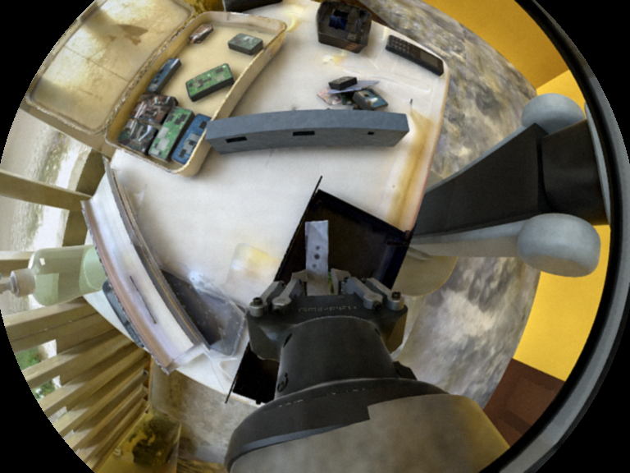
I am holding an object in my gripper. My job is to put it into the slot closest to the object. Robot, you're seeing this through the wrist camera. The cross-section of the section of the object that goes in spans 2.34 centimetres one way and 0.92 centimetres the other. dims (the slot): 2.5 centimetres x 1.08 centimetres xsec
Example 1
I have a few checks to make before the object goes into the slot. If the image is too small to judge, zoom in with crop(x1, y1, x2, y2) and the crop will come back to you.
crop(200, 90, 490, 380)
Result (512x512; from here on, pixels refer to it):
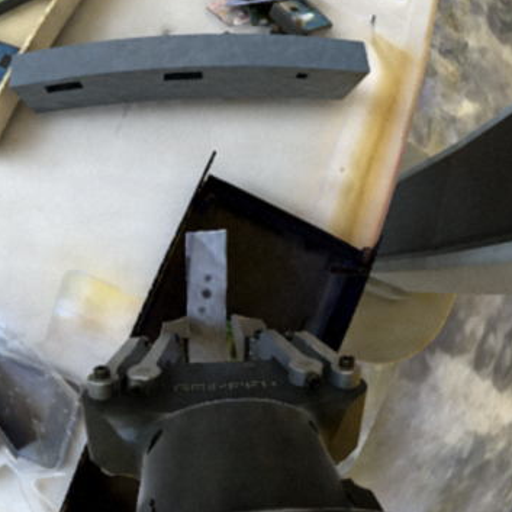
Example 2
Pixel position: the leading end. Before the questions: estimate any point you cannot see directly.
(206, 230)
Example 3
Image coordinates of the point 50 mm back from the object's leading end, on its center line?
(209, 316)
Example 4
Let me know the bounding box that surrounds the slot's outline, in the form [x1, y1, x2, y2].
[162, 71, 203, 80]
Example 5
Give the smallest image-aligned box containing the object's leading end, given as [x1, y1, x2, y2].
[185, 229, 226, 232]
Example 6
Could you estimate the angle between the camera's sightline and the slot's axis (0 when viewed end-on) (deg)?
63°
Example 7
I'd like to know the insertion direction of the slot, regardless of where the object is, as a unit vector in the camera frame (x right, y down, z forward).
[-0.06, -1.00, 0.01]
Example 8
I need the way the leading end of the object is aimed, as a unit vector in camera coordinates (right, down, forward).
[-0.04, -0.99, -0.09]
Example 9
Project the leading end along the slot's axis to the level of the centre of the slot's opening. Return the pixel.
(196, 71)
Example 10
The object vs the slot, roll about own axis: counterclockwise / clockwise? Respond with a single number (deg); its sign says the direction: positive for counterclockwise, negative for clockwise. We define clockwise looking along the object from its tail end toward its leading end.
0
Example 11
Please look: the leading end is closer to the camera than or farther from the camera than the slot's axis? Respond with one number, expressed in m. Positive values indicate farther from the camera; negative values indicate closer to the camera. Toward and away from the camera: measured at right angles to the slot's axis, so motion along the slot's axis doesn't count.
-0.0061
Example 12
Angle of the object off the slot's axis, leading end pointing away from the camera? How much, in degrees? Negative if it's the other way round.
-6
